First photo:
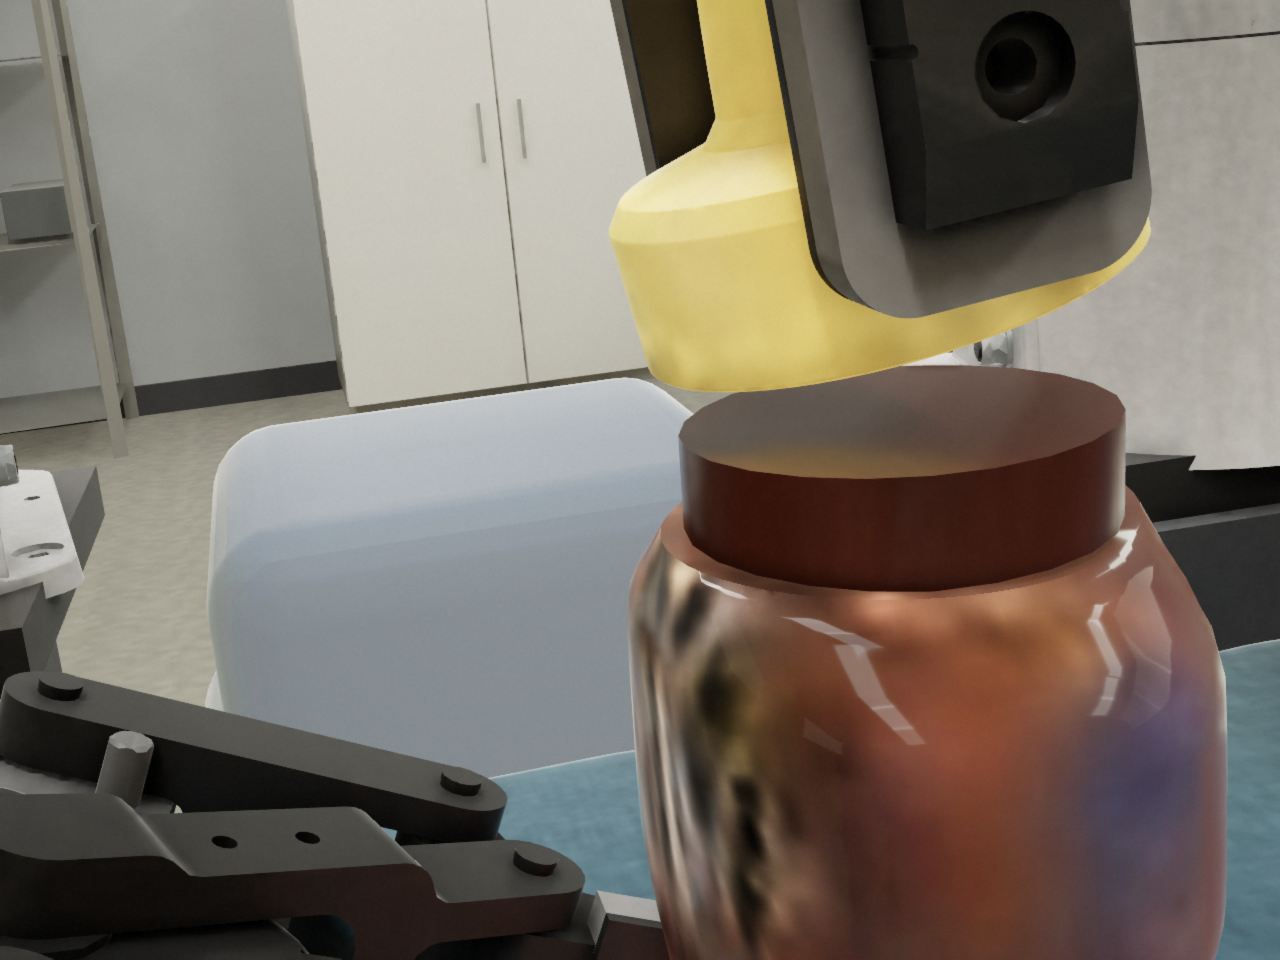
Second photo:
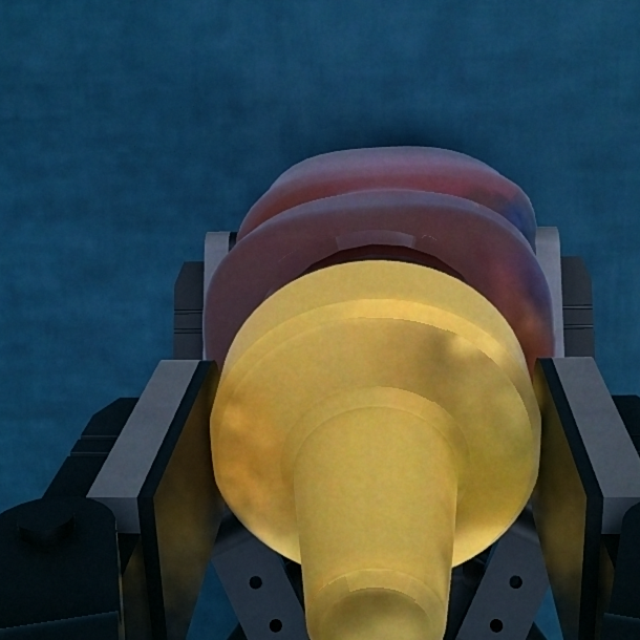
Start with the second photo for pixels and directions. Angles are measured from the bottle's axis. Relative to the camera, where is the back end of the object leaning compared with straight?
Away from the camera
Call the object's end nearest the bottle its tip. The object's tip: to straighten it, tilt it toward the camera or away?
Away, by 14°.
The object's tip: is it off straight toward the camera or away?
Toward, by 14°.
